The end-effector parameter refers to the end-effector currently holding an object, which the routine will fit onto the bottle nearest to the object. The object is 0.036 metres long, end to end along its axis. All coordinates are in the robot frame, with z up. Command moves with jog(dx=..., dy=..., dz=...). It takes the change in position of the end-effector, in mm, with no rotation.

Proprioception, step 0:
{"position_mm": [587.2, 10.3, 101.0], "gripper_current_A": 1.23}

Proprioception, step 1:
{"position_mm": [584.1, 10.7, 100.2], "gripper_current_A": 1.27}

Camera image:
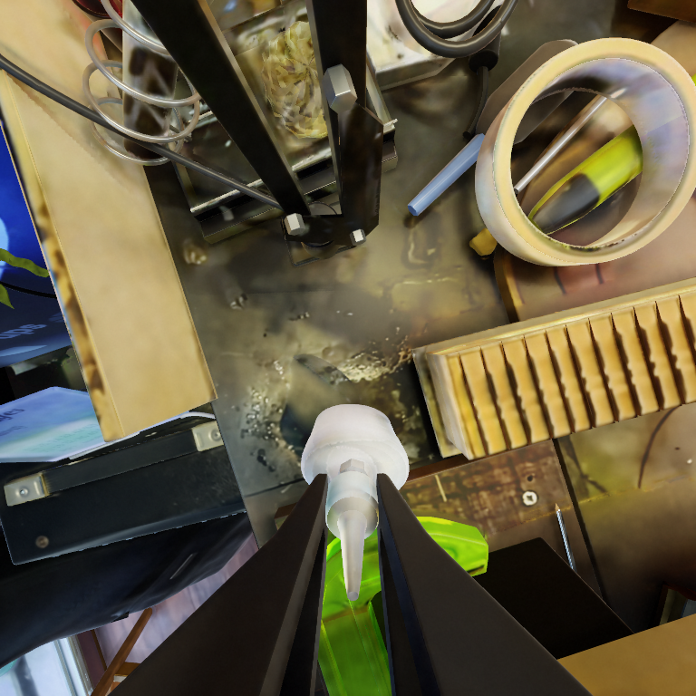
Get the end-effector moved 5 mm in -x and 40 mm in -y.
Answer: jog(dx=-5.0, dy=-40.0, dz=0.0)
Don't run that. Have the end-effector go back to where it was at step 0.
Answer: jog(dx=3.1, dy=-0.4, dz=0.8)
